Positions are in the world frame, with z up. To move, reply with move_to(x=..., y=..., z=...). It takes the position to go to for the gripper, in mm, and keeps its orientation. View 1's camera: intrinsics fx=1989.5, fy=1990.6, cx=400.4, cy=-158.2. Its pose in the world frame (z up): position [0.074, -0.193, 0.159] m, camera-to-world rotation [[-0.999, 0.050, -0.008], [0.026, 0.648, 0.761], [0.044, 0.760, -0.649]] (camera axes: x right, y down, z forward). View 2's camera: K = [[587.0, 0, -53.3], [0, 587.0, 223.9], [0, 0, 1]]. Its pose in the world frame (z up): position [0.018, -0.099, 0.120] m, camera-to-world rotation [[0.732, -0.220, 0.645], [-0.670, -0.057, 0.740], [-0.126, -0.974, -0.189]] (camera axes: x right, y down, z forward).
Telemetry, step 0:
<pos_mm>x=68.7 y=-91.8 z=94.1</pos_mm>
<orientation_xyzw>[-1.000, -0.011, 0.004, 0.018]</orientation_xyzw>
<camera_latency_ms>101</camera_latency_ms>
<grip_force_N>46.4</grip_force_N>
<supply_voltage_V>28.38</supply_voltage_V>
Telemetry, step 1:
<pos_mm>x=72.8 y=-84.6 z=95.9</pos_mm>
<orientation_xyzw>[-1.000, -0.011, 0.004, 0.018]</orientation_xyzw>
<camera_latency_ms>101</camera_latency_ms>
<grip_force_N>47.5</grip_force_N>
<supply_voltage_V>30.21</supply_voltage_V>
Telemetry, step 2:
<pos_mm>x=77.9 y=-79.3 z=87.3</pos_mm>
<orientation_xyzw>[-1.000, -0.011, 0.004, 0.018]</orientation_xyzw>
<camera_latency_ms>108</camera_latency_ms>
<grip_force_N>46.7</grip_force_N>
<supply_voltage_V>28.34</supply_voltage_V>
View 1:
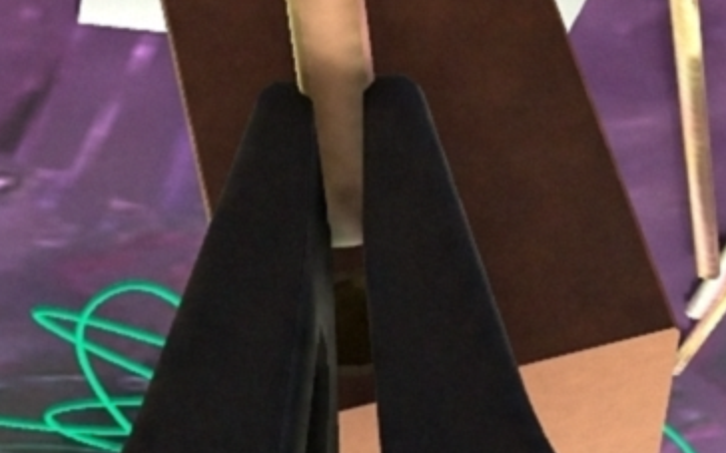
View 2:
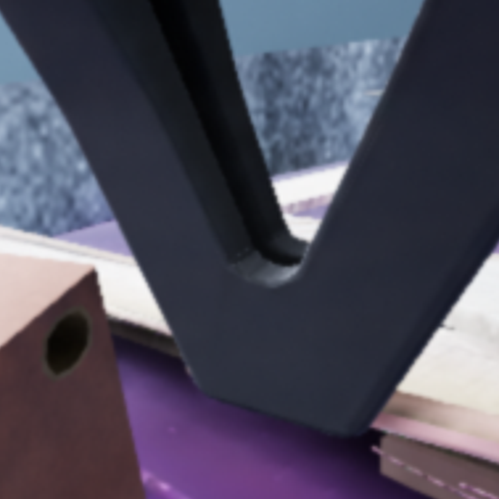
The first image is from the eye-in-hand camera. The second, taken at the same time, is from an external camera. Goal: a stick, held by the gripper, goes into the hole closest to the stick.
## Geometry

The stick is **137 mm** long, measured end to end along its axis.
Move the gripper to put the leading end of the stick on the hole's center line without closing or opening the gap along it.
move_to(x=78.3, y=-79.3, z=85.2)
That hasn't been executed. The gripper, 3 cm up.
move_to(x=77.9, y=-79.3, z=117.3)
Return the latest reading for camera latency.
108 ms
